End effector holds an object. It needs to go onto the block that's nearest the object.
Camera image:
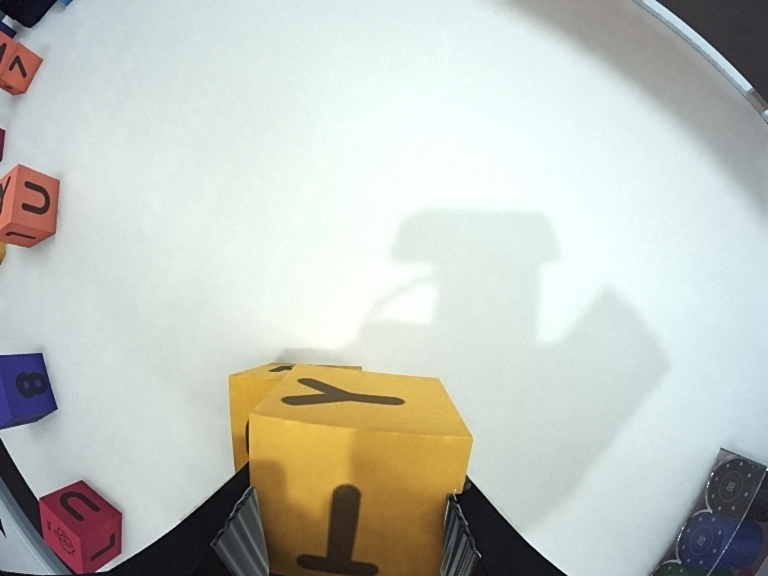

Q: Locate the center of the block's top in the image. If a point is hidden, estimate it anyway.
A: (284, 438)

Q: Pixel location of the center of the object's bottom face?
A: (361, 436)

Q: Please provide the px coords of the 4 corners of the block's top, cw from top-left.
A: (227, 374), (343, 382), (345, 498), (235, 483)

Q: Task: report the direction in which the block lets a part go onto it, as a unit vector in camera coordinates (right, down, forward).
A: [0.09, 0.08, 0.99]

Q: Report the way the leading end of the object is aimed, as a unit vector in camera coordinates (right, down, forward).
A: [-0.01, -0.03, 1.00]

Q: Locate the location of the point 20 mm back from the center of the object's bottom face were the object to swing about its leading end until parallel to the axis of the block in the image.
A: (351, 456)

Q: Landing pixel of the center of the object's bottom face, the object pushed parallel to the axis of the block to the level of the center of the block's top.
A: (365, 428)

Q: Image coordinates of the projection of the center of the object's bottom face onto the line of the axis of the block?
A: (275, 446)

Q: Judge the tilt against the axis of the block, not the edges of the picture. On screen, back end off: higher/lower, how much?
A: Lower, 6.3°

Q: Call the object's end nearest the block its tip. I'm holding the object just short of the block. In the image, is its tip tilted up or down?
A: Up

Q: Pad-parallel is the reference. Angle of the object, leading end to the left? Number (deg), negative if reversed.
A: -0.7

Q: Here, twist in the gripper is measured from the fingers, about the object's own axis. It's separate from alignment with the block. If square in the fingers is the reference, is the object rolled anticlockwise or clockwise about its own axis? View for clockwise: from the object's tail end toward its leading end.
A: clockwise

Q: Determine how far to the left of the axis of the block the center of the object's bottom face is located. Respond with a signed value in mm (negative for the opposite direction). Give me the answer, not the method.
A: -33.2

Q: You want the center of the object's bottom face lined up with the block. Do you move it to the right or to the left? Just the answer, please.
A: left

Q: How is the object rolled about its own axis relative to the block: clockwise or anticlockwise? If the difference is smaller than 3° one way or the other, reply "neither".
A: clockwise

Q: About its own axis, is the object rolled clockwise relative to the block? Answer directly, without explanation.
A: yes

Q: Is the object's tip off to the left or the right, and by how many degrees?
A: The left, 5.5°

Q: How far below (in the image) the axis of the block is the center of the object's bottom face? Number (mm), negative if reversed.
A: -6.8

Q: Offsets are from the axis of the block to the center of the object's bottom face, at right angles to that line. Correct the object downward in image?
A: Yes

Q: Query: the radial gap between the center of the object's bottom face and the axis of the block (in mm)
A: 33.9
